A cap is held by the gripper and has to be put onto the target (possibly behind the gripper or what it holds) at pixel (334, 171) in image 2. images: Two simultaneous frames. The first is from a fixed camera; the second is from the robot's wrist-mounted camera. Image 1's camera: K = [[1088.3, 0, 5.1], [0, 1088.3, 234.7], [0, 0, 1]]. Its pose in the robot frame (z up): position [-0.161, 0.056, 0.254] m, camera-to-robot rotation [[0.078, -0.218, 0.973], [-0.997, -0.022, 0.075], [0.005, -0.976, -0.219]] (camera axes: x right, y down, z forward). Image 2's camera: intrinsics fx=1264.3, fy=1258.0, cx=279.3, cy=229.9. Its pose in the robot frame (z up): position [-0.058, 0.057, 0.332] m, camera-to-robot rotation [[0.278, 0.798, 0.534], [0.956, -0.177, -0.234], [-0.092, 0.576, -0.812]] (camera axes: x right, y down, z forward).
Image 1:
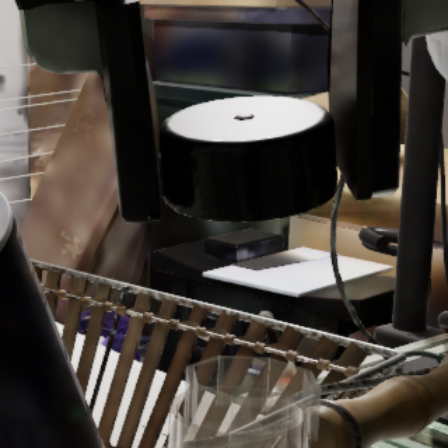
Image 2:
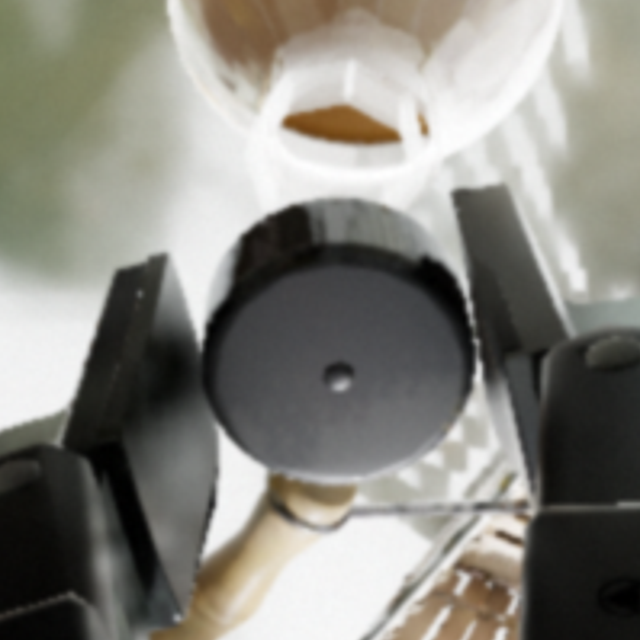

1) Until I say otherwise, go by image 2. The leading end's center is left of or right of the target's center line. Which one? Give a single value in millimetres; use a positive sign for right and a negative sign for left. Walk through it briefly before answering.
Leading end at [335, 316], target at [334, 171]
Gap along the axis ≈ 34.9 mm
Pushed straight on, it lands at [349, 155]
Its miss has a component of 13.5 px right
Scale that way ≈ 7.3 px/mm
Offset = 13.5 / 7.3 = 1.8 mm
=> 1.8

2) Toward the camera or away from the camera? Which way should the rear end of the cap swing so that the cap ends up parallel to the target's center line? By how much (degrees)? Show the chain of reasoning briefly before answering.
Leading end at [335, 316]
10 mm back along its center line: [336, 361]
If it were straight, that would be at [330, 375]
The difference has a component of 13.3 px toward the camera
At about 6.98 px/mm, that's 13.3 / 6.98 = 1.9 mm
Its rear end leans asin(1.9 / 10) = 11° that way, so its leading end points away from the camera
=> away, 11°

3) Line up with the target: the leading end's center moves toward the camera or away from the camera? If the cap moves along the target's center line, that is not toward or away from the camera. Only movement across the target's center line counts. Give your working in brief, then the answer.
Image 2: leading end at [335, 316], target at [334, 171]
Image 1: leading end at [249, 190], target at [252, 377]
Let g be the gap along the axis, d the offset away from image 2's camera, and s the offset to the right in image 2
s ≈ 1.9 mm
In image 2 it looks 16.5 mm out along the axis: 0.54 g + 0.84 d - 0.01 s = 16.5
In image 1 it looks 32.1 mm out along the axis: 0.94 g + 0.33 d + 0.06 s = 32.1
Solving: g = 35.0 mm, d = -2.9 mm
=> away
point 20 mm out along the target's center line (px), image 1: [258, 271]
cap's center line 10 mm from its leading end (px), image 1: [246, 135]
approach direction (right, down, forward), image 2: [0.09, -0.58, 0.81]
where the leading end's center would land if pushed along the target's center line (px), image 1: [238, 380]
